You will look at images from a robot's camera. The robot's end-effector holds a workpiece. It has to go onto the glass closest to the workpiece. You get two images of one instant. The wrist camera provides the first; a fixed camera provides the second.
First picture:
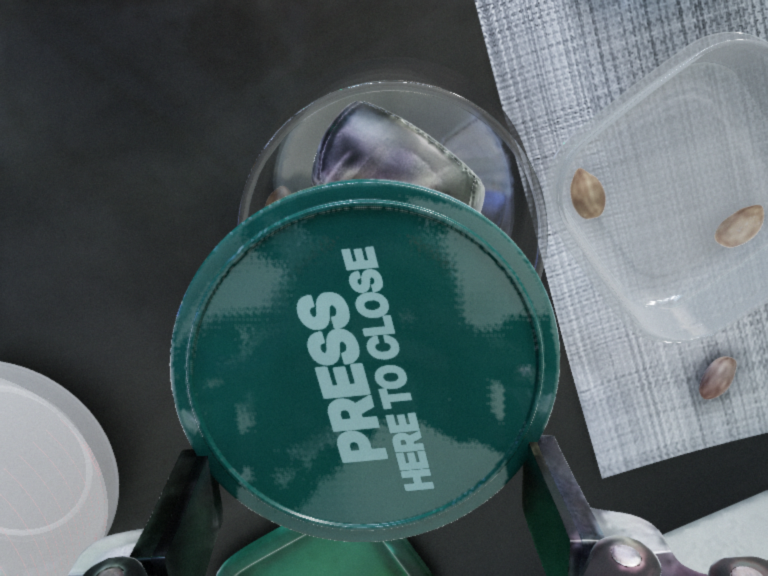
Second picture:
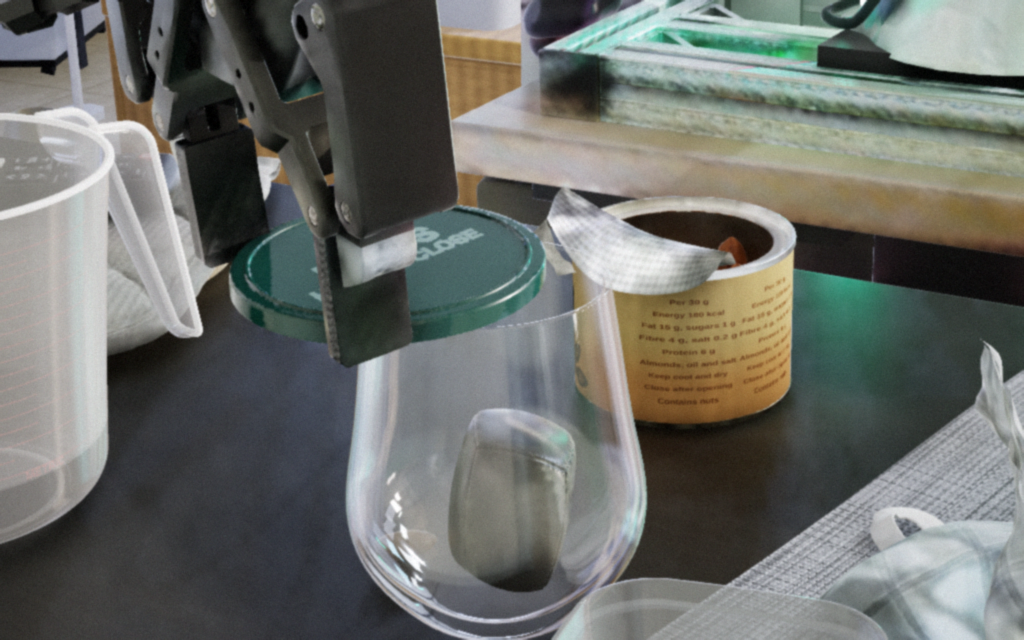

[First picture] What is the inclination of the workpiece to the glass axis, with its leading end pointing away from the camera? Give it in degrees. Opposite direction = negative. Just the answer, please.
-1
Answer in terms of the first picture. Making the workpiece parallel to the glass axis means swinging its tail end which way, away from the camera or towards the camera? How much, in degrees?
Towards, 1 degree
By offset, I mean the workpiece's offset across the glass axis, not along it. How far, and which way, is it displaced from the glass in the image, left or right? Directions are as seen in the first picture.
3.6 mm left
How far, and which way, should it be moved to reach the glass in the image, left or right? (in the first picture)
3.6 mm right
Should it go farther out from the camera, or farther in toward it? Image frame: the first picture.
Farther in toward the camera, 29.0 mm.
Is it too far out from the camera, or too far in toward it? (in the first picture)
Too far out from the camera, 29.0 mm.
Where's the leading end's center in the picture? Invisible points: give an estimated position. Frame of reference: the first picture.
(366, 368)
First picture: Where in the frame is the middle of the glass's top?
(391, 243)
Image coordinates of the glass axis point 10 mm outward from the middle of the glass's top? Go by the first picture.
(391, 252)
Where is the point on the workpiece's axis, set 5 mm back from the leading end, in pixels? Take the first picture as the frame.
(365, 377)
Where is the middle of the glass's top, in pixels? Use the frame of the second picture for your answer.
(487, 280)
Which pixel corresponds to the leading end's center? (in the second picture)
(388, 278)
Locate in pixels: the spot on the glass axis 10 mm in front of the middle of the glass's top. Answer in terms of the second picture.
(485, 247)
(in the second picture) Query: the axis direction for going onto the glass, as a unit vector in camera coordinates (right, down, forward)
[0.03, 0.92, 0.39]
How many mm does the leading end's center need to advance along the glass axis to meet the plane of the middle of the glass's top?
5.5 mm
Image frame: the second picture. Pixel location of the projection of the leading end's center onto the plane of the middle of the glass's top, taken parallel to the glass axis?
(389, 296)
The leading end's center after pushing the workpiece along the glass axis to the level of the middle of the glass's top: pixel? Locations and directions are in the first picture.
(367, 359)
